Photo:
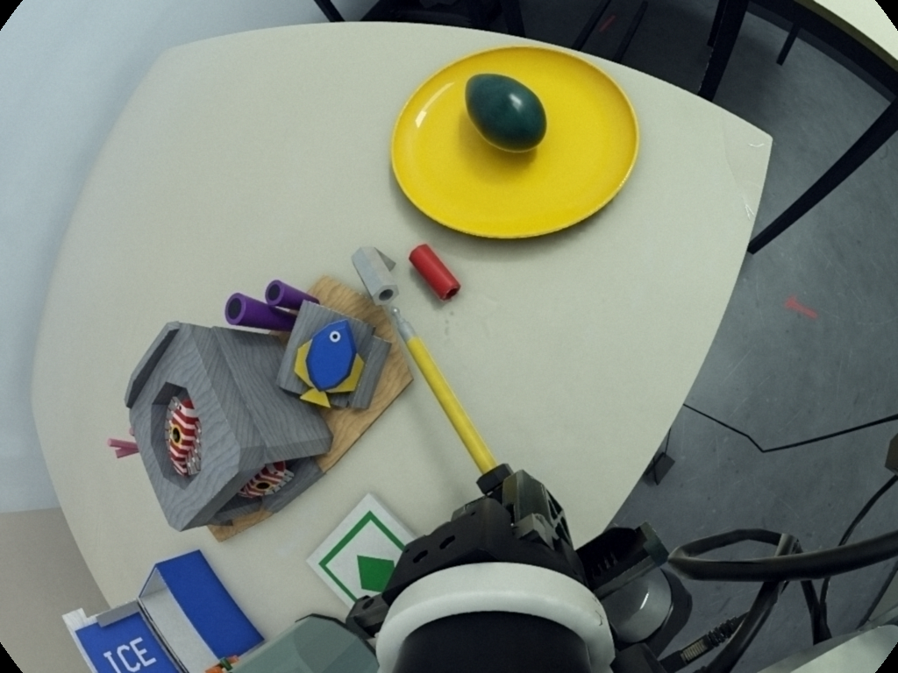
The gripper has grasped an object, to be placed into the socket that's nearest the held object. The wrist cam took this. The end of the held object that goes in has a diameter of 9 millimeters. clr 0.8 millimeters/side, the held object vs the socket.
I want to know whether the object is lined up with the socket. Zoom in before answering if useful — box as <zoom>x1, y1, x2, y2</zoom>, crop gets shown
<zoom>340, 260, 440, 360</zoom>
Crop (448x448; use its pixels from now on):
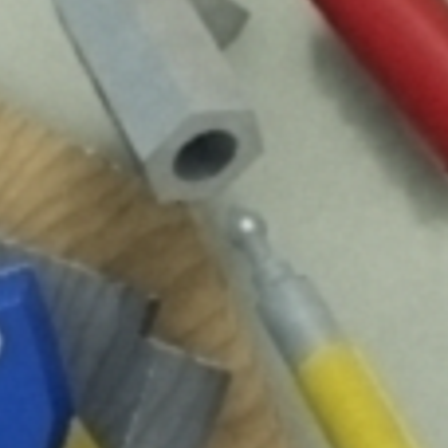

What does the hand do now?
Shift the object 2 mm toward the viewer. Then guide it straight in.
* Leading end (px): (233, 208)
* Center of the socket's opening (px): (205, 156)
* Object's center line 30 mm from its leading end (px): (325, 366)
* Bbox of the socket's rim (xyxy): [172, 129, 237, 182]
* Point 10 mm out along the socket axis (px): (233, 203)

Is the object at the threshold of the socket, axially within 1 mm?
No
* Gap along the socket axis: 9 mm
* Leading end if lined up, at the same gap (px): (230, 199)
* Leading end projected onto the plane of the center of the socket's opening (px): (208, 164)
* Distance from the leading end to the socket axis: 2 mm
